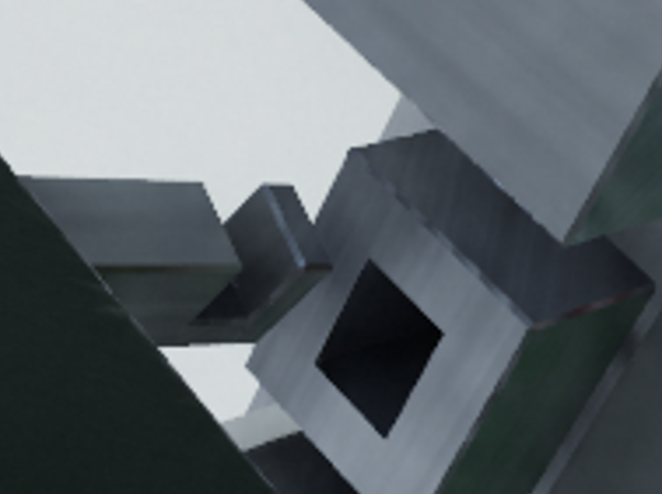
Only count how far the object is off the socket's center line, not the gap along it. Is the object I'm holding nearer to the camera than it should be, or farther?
It's farther than it should be.
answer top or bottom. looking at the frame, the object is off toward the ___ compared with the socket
top
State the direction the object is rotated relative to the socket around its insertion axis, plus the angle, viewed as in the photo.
clockwise, 15°
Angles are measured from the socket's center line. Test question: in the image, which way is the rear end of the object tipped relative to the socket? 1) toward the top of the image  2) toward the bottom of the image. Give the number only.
1
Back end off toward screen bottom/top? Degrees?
Toward screen top, 11°
